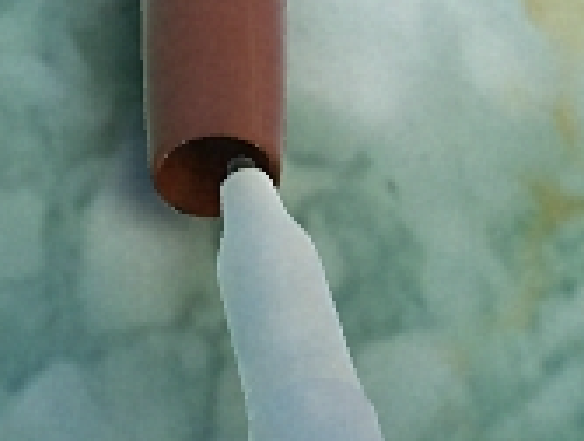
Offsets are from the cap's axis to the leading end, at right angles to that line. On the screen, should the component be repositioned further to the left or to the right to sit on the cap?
It should be repositioned further to the left.
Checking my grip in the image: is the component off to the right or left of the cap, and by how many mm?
Right, 1.8 mm
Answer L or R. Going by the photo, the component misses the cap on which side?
R
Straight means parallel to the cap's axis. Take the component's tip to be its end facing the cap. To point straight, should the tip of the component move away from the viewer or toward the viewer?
toward
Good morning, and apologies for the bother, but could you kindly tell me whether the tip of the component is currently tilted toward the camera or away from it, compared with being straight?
Away
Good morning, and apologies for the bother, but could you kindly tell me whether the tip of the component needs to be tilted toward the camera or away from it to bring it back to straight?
Toward
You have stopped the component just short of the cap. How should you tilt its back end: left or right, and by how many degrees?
Left, 9°
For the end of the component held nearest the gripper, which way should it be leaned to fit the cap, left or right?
left
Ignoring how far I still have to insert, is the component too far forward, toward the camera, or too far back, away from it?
It's too far forward.
